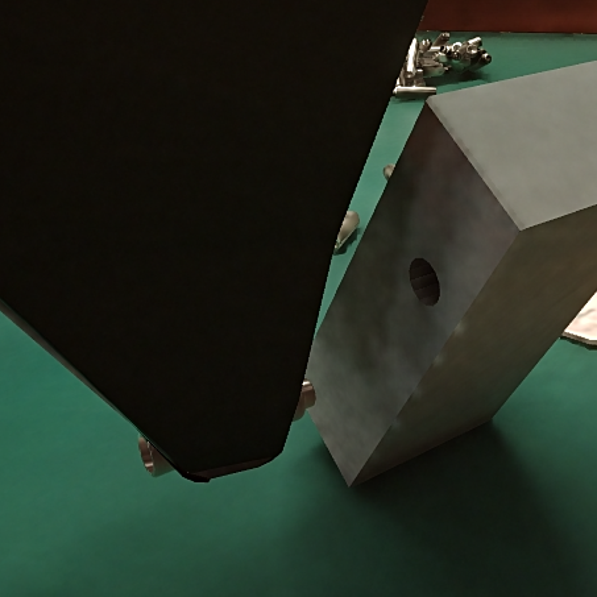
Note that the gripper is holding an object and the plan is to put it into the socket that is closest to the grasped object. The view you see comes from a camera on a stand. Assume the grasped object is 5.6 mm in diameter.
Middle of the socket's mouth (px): (424, 282)
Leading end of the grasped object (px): (309, 391)
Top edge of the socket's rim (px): (415, 258)
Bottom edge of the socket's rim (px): (433, 306)
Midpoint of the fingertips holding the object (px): (154, 448)
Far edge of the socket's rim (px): (411, 287)
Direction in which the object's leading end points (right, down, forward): [0.81, -0.22, 0.55]
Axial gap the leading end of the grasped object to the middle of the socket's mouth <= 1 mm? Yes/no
No
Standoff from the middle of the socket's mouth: 18.7 mm
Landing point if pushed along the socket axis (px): (428, 343)
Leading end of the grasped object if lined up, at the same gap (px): (302, 325)
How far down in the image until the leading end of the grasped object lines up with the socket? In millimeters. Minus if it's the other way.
-7.8
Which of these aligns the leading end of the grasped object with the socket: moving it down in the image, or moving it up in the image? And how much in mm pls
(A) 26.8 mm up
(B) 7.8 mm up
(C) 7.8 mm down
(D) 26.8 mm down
B
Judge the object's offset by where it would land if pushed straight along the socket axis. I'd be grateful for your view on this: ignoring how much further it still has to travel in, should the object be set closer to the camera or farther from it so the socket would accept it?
closer
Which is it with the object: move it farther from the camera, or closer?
Move it closer to the camera, 4.5 mm.
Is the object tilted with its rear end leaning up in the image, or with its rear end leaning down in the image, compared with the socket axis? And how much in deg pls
Up, 1°
